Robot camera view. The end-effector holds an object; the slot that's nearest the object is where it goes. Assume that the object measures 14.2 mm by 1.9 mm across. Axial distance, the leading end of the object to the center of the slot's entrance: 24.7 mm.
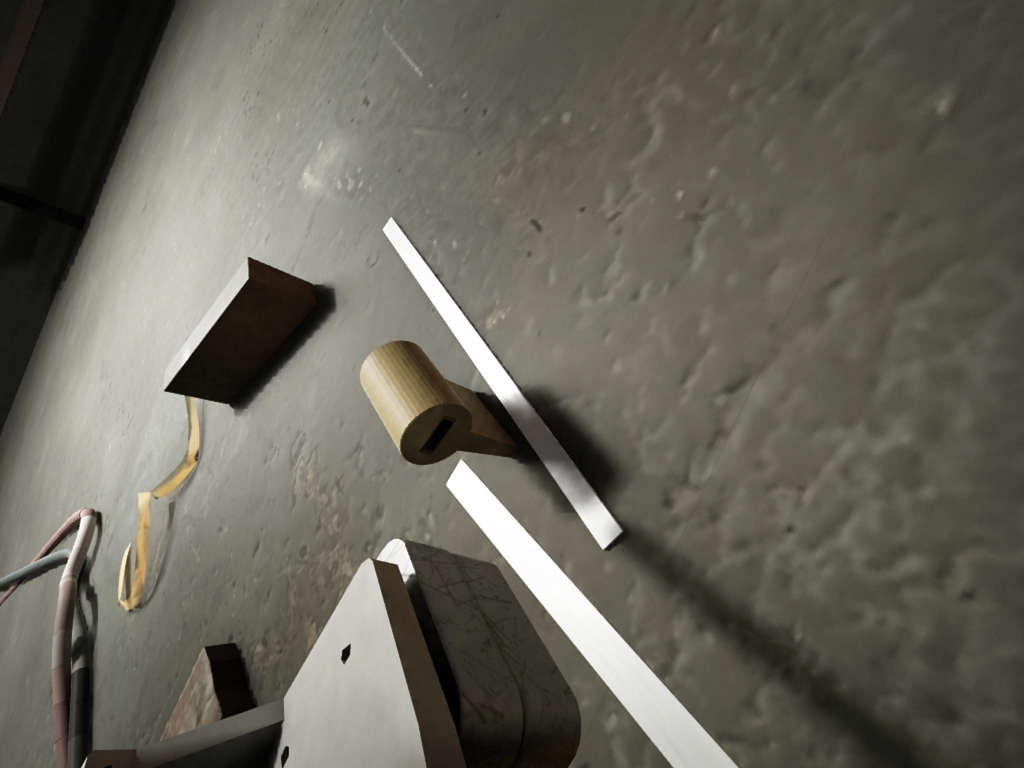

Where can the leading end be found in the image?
(455, 472)
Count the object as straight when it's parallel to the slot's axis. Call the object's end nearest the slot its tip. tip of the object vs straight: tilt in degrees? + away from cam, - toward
+8.8°
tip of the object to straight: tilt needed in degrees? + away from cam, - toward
-8.8°
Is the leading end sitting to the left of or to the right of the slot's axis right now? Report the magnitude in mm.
Left, 3 mm
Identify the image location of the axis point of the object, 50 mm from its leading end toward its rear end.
(514, 542)
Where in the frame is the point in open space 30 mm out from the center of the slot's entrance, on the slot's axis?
(465, 477)
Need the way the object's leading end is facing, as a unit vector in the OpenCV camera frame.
[-0.55, -0.42, 0.73]
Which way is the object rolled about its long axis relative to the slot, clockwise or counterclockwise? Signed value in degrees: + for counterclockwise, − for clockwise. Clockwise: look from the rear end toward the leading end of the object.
-1.5
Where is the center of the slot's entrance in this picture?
(437, 435)
